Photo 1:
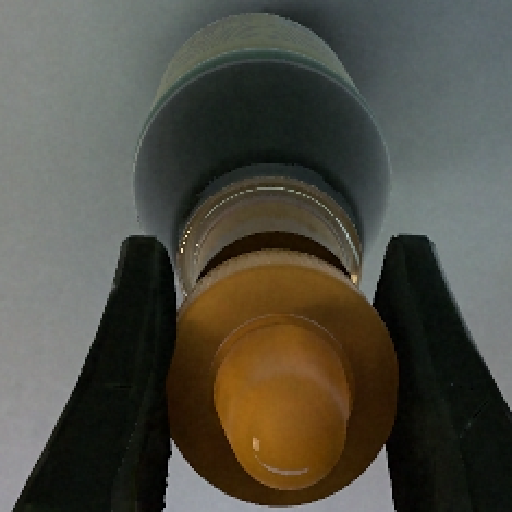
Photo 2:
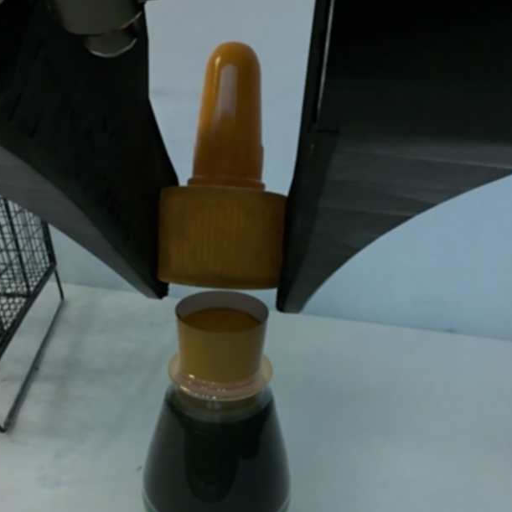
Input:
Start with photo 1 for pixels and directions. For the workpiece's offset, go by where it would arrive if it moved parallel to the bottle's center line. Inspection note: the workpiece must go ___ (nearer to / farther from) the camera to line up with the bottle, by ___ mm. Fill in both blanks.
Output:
Nearer to, 3 mm

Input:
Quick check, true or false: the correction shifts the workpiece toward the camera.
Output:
True

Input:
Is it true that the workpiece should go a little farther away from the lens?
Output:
No

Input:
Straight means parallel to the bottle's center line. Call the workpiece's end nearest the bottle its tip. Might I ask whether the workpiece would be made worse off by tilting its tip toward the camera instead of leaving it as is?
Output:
No

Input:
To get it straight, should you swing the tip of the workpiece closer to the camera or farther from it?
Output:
closer
